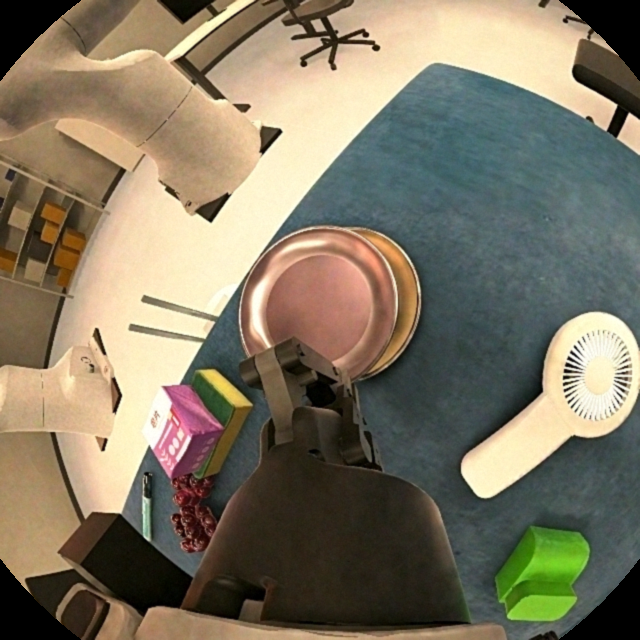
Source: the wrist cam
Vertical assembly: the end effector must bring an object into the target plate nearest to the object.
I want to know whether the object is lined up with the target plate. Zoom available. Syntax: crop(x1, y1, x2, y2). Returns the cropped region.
crop(170, 150, 510, 490)
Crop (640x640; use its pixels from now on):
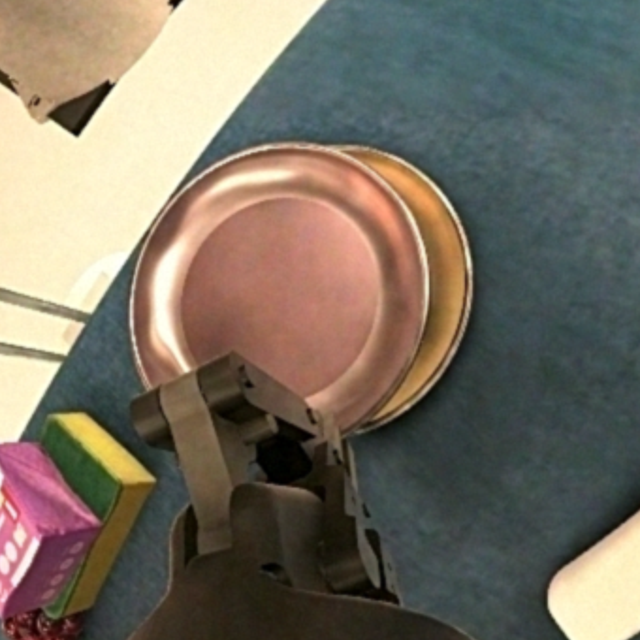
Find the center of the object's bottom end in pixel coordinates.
(273, 297)
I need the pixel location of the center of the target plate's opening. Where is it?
(314, 282)
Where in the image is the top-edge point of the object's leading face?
(272, 182)
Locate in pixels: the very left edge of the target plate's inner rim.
(189, 297)
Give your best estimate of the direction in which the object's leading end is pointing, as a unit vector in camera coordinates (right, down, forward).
[0.35, 0.16, 0.92]
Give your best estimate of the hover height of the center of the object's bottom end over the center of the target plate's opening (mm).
8.4
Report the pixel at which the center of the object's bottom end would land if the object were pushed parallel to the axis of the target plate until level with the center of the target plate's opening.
(280, 301)
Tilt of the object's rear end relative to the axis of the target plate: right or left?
right
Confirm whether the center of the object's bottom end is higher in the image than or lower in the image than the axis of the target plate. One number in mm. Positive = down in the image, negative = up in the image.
7.4
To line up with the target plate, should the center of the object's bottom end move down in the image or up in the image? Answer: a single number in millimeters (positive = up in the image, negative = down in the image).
7.4
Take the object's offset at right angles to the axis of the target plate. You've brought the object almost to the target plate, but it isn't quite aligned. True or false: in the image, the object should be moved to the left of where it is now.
False
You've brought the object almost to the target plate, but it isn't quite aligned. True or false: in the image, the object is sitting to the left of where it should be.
True
